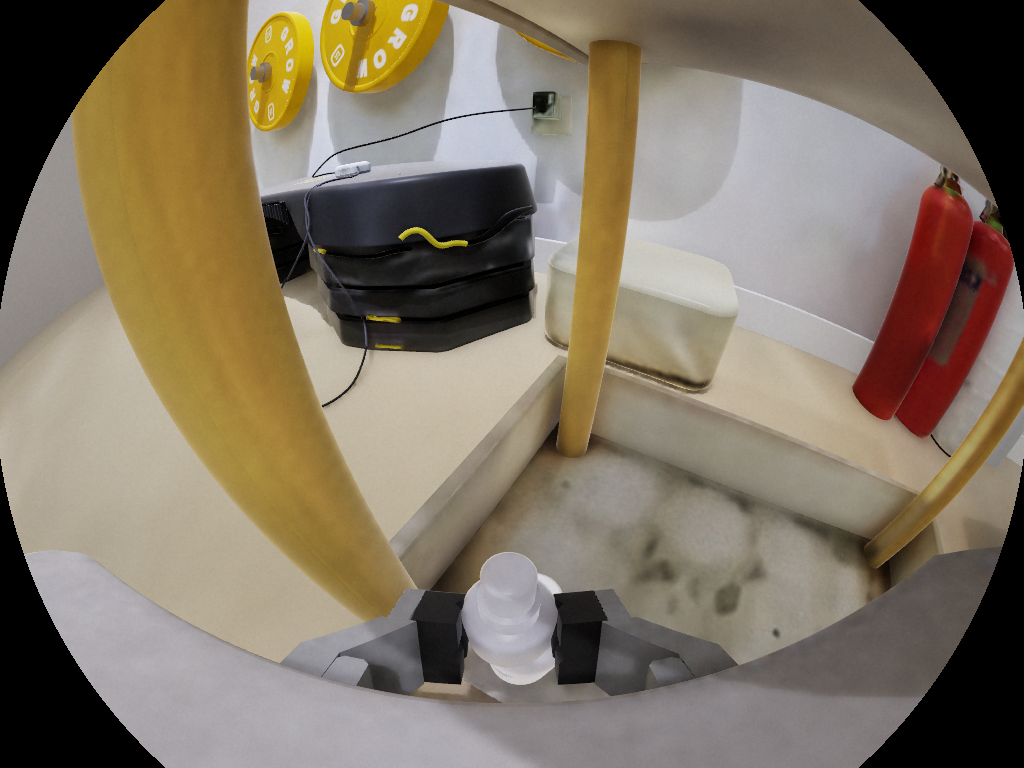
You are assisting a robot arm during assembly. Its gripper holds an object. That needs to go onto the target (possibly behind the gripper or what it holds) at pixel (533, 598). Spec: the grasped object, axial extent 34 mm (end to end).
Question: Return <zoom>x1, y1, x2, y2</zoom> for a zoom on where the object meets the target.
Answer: <zoom>380, 530, 580, 730</zoom>
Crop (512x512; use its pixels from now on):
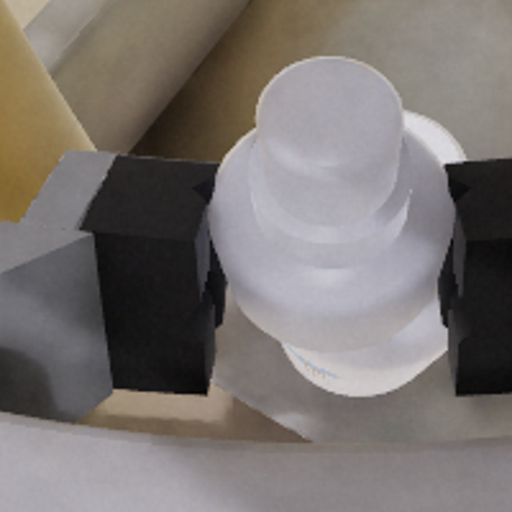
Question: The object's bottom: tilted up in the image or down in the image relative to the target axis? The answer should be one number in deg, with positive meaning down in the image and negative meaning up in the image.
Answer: +6
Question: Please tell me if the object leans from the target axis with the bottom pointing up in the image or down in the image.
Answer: down
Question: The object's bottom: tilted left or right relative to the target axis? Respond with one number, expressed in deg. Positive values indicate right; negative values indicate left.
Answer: 0
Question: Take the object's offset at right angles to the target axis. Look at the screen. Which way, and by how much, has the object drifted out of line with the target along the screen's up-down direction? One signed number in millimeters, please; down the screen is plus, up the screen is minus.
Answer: +9.7 mm
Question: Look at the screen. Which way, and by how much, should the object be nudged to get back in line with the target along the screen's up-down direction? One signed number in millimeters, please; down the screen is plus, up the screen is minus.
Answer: -9.7 mm
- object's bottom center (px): (332, 254)
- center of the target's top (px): (392, 174)
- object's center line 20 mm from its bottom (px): (330, 183)
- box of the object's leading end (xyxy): [223, 162, 440, 352]
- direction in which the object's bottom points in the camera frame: [0.00, 0.84, 0.54]
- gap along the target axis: 2.7 mm
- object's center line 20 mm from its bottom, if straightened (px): (332, 207)
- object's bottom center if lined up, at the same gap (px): (394, 167)
